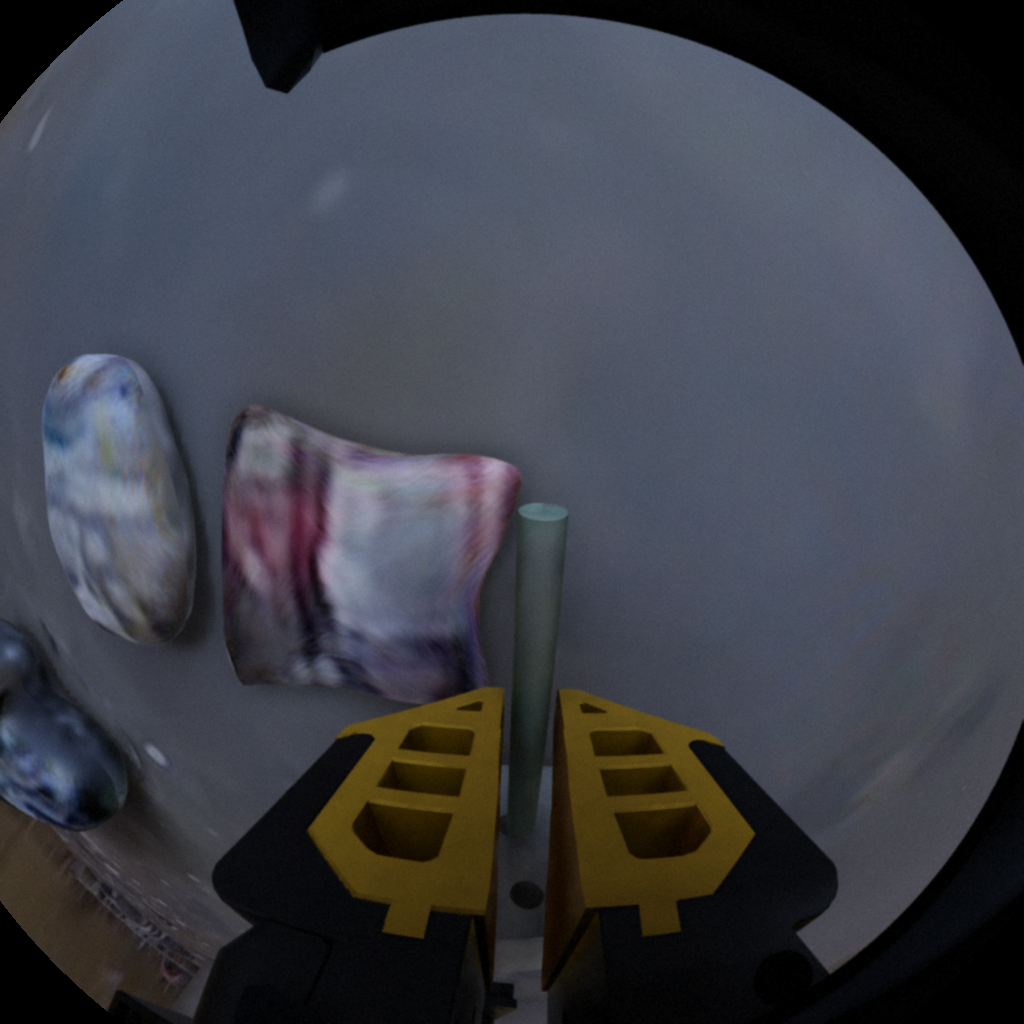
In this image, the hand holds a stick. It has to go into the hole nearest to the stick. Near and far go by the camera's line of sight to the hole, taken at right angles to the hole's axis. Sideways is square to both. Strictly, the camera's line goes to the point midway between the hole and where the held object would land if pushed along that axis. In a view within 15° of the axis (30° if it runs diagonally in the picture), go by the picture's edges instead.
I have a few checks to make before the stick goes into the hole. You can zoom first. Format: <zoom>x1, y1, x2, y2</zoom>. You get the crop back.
<zoom>450, 730, 590, 870</zoom>
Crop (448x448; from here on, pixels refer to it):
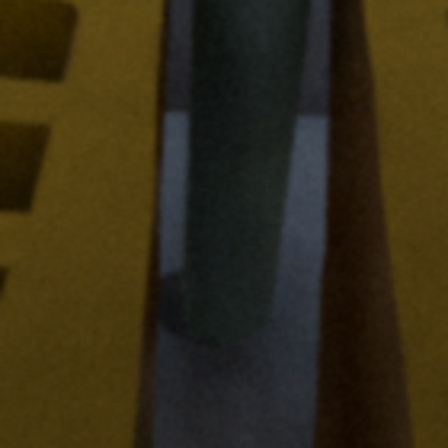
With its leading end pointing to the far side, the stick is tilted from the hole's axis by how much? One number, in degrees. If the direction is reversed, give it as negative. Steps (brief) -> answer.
Leading end at [226, 306]
30 mm back along its center line: [242, 126]
If it were straight, that would be at [331, 107]
The difference has a component of 45.6 px to the near side
At about 9.03 px/mm, that's 45.6 / 9.03 = 5.0 mm
Its back end leans asin(5.0 / 30) = 10° that way, so its leading end points to the far side
Final answer: 10
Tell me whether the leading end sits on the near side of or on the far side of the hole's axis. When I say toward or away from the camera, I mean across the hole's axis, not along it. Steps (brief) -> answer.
Leading end at [226, 306], hole at [199, 306]
Gap along the axis ≈ 9.6 mm
Pushed straight in, it lands at [199, 355]
Its miss has a component of 45.0 px to the near side
Scale that way ≈ 8.0 px/mm
Offset = 45.0 / 8.0 = 5.6 mm
Final answer: Near side
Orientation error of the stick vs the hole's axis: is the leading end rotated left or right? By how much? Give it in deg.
Right, 10°
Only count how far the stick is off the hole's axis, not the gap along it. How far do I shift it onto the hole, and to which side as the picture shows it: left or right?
2.3 mm to the left
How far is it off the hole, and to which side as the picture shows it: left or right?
2.3 mm to the right
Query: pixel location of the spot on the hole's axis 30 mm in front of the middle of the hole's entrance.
[290, 125]
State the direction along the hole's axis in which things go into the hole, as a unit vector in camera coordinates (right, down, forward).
[-0.26, 0.93, 0.27]
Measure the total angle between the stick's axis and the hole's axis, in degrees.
14°
